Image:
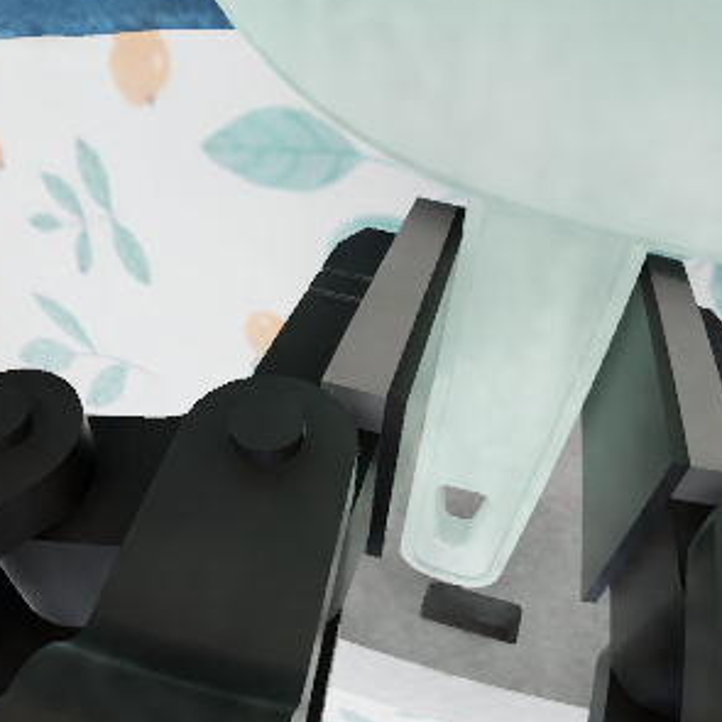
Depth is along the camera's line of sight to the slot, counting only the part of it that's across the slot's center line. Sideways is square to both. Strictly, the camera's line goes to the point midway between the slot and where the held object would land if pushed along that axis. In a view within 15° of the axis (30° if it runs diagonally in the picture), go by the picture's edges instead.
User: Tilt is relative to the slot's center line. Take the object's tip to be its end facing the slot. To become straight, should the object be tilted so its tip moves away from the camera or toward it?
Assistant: It should be tilted so its tip moves toward the camera.
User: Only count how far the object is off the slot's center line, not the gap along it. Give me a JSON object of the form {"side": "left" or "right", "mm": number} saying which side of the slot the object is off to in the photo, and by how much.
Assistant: {"side": "left", "mm": 8}
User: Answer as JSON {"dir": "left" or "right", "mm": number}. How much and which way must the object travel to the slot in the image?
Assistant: {"dir": "right", "mm": 8}
